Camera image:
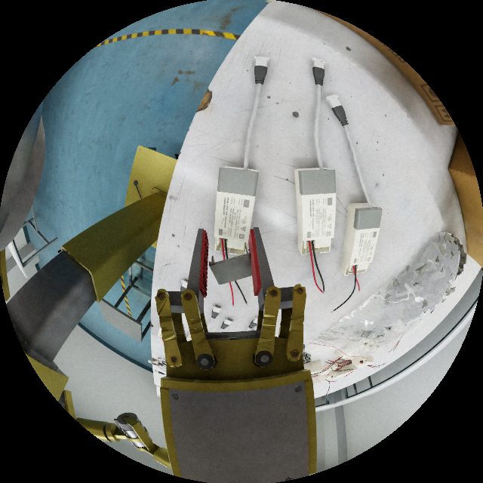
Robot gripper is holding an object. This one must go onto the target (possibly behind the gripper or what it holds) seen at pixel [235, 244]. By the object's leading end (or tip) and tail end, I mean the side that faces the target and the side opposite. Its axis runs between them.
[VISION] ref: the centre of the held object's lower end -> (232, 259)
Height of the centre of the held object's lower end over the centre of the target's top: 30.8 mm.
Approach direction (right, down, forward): [0.09, -0.47, 0.88]
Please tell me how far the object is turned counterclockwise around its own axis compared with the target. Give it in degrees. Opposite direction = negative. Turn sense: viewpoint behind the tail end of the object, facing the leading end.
24
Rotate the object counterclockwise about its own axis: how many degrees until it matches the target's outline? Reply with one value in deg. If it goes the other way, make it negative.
-24
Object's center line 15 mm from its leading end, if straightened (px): (230, 268)
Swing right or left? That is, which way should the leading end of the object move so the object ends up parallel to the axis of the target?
Right
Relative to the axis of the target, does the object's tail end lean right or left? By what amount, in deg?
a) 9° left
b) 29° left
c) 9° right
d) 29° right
c
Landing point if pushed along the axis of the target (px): (236, 244)
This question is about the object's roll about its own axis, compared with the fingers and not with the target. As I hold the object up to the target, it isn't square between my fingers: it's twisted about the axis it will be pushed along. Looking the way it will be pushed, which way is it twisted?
Counterclockwise
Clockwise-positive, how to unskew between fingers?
+18°
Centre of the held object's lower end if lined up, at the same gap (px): (232, 259)
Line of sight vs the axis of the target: 30°
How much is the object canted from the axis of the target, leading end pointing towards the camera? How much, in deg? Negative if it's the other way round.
-4
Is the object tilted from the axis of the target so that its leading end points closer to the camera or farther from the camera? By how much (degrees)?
Farther, 4°
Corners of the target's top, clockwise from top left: (227, 238), (245, 240), (243, 250), (227, 247)
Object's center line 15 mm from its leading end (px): (232, 268)
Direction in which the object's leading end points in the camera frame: [-0.08, -0.45, 0.89]
